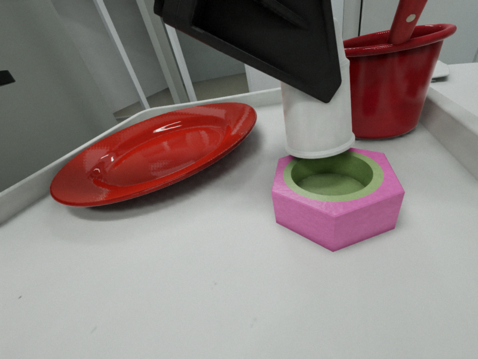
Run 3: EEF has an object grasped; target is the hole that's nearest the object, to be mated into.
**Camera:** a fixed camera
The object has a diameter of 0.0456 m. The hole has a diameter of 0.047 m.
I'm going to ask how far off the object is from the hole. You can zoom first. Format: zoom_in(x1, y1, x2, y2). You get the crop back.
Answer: zoom_in(250, 60, 400, 210)
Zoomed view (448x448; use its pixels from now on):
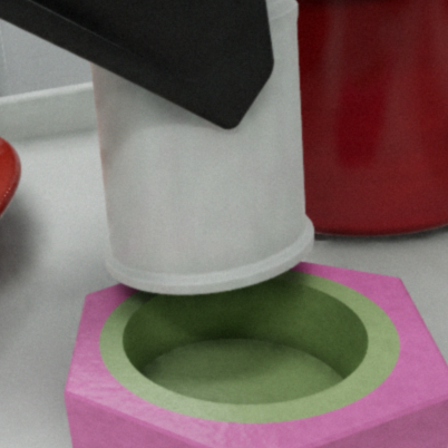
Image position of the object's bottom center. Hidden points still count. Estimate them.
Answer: (203, 248)
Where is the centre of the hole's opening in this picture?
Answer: (237, 332)
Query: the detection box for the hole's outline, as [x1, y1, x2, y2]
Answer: [122, 277, 368, 404]
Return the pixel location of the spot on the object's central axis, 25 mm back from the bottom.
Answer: (195, 142)
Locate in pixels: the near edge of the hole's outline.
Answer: (239, 404)
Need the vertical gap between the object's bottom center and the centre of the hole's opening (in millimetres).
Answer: 8.0 mm
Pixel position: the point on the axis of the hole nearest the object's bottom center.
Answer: (238, 299)
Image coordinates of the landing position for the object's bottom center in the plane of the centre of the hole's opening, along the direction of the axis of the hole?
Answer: (203, 277)
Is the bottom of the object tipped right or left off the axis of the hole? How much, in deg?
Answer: right, 4°
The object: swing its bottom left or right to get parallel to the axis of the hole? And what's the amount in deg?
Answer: left, 4°
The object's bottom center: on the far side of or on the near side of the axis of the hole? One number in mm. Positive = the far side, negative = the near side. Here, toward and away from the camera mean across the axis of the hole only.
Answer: 23.7
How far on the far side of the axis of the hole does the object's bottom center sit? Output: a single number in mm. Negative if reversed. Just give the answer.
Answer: 23.7
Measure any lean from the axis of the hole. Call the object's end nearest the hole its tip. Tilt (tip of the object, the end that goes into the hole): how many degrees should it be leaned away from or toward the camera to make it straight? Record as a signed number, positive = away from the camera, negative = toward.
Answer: 2°
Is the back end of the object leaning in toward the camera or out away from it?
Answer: away
